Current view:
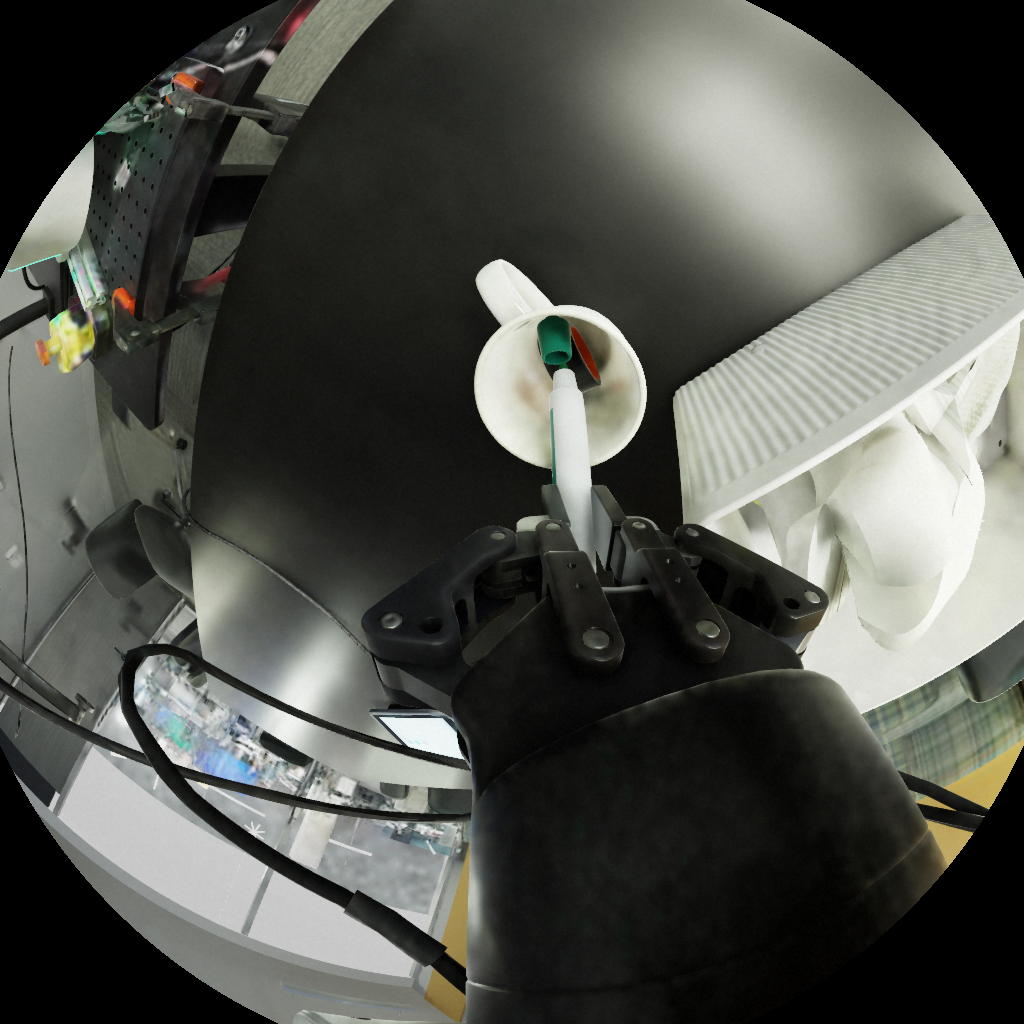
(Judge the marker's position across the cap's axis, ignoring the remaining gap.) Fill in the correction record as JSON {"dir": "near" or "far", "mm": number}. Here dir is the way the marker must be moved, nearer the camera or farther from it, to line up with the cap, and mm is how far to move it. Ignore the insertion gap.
{"dir": "far", "mm": 3}
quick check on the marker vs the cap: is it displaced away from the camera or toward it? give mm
toward the camera, 3 mm
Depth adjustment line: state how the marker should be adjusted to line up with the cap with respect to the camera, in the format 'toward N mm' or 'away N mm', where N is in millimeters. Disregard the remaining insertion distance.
away 3 mm
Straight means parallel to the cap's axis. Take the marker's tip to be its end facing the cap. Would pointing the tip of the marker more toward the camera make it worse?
No
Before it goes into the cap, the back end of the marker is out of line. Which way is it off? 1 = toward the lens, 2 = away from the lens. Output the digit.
1
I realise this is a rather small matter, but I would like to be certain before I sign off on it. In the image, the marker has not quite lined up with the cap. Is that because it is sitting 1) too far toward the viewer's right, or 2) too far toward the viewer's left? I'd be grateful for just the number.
1
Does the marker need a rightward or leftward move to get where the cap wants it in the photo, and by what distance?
Leftward, 3 mm
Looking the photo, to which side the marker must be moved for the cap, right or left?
Left
